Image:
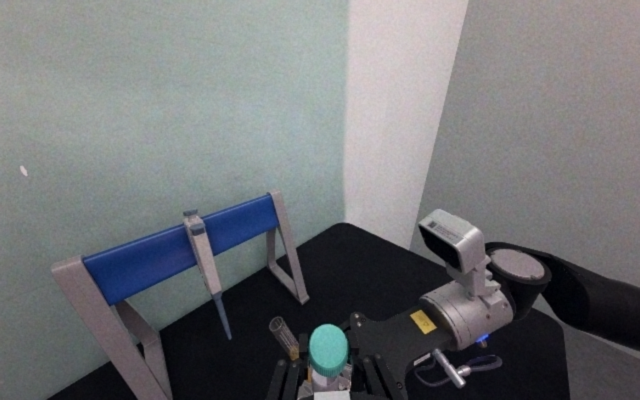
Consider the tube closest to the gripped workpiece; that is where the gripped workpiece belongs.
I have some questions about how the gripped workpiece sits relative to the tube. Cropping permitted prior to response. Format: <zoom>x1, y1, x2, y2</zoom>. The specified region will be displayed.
<zoom>270, 300, 370, 400</zoom>
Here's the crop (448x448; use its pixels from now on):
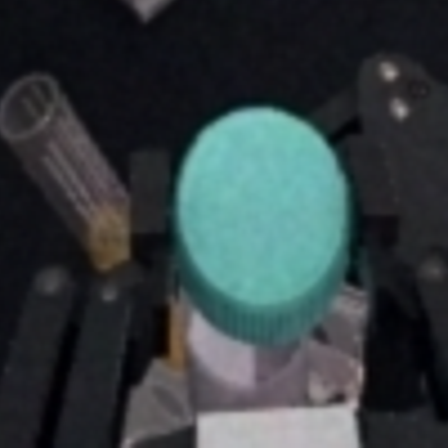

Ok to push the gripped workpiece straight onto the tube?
Not yet. Tilt the gripped workpiece's top 5.5° away from the camera, pivoting on its bottom. Move the gripped workpiece 0.0033 m left and 0.0006 m away from the camera. Then push it straight on.

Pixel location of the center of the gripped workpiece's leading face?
(260, 231)

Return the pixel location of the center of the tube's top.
(244, 302)

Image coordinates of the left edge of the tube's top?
(177, 302)

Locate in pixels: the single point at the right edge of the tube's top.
(312, 303)

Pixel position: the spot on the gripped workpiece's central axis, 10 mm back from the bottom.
(261, 208)

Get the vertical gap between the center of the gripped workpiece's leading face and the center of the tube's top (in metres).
0.0292 m

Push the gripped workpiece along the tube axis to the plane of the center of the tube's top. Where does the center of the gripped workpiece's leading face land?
(260, 306)
